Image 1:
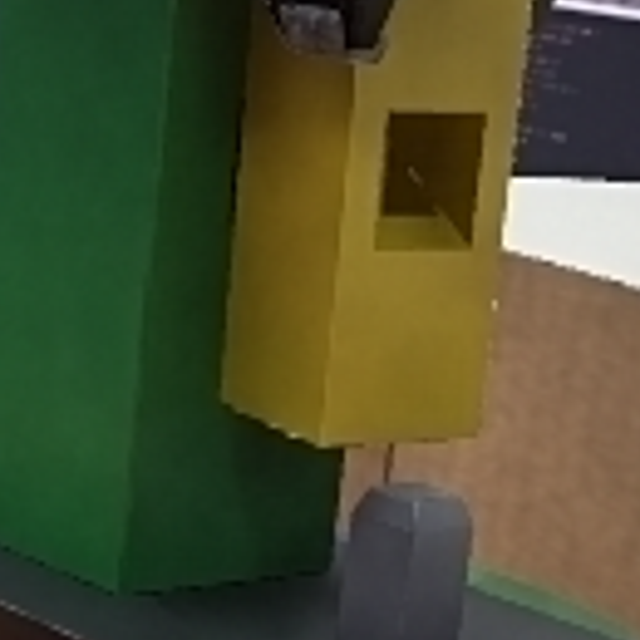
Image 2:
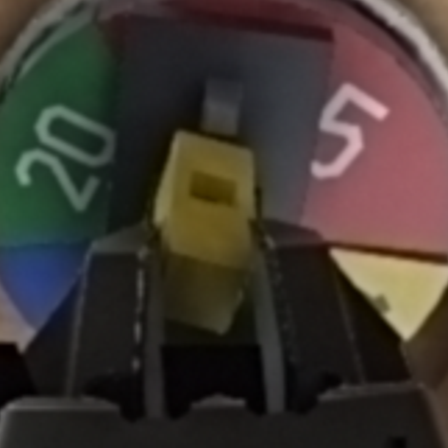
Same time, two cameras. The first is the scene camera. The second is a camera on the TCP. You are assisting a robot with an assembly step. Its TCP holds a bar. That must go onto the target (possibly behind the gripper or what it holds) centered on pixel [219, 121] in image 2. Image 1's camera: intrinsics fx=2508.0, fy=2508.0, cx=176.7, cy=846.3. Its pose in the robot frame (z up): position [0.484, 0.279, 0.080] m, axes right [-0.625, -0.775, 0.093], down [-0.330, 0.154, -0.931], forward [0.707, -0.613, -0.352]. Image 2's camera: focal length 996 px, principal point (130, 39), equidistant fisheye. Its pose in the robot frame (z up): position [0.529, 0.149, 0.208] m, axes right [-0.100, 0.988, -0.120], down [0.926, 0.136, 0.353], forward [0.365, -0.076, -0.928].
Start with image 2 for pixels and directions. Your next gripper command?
Twist the bar 9° counterclockwise, as seen from its back end. Move the bar 2 mm right and 9 mm toward the camera. Then slide it straight on.
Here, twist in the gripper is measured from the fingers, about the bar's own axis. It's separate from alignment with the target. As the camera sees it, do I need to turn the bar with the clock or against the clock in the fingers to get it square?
against
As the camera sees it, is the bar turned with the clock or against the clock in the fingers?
with
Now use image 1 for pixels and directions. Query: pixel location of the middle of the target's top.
(416, 490)
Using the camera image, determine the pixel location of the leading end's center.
(347, 421)
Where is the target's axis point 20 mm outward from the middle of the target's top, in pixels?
(453, 201)
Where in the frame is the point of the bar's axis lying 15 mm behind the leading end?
(369, 213)
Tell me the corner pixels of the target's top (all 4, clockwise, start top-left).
(358, 483), (417, 478), (474, 497), (415, 502)
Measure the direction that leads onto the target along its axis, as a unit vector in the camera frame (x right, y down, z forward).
[-0.09, 0.93, 0.35]
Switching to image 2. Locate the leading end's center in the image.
(204, 172)
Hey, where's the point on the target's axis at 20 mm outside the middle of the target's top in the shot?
(215, 173)
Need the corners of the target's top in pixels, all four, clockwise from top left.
(206, 105), (237, 109), (233, 137), (202, 133)
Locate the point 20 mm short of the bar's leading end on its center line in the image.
(201, 228)
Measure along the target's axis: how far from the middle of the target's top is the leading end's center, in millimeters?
3 mm
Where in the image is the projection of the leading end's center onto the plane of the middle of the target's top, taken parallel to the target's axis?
(204, 165)
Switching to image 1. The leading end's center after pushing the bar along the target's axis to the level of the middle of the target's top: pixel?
(343, 459)
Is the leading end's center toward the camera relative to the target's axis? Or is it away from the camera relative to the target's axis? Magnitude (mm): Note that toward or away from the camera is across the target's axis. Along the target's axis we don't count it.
8 mm away
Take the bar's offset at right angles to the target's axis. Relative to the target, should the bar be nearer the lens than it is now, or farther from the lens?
Nearer
